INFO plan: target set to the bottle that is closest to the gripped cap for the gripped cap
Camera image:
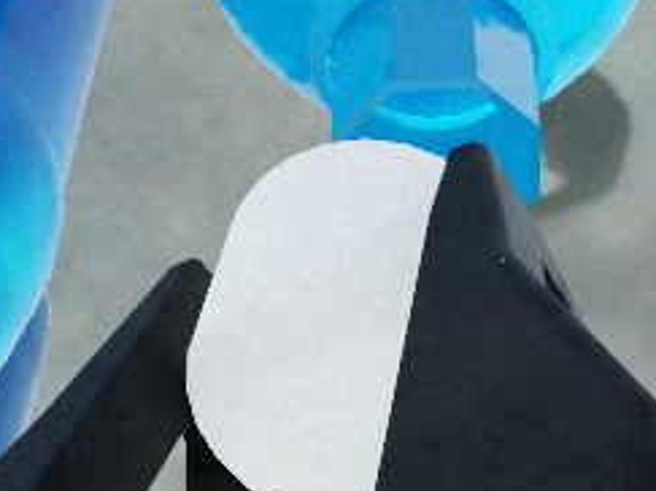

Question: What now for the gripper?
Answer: Swing the gripped cap's tail end 5 deg to the right and 9 deg further from the camera, pivoting on its leading end. Shift the gripped cap 7.2 mm to the right and 1.7 mm further from the camera. Then push it straight on.
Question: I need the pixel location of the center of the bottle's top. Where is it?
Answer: (436, 166)
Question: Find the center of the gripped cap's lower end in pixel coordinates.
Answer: (371, 273)
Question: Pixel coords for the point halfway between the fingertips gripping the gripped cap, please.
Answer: (352, 244)
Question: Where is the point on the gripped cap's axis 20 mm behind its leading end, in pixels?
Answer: (352, 377)
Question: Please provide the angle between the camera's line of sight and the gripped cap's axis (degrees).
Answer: 30 deg
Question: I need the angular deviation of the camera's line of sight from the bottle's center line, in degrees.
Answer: 35 deg
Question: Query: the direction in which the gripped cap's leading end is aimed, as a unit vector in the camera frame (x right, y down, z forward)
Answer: [0.06, -0.49, 0.87]
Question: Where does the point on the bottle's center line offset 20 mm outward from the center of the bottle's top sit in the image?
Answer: (440, 275)
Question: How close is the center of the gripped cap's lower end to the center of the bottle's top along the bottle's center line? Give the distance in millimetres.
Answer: 21.5 mm
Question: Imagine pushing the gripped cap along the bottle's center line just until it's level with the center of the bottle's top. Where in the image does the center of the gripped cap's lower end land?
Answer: (373, 155)
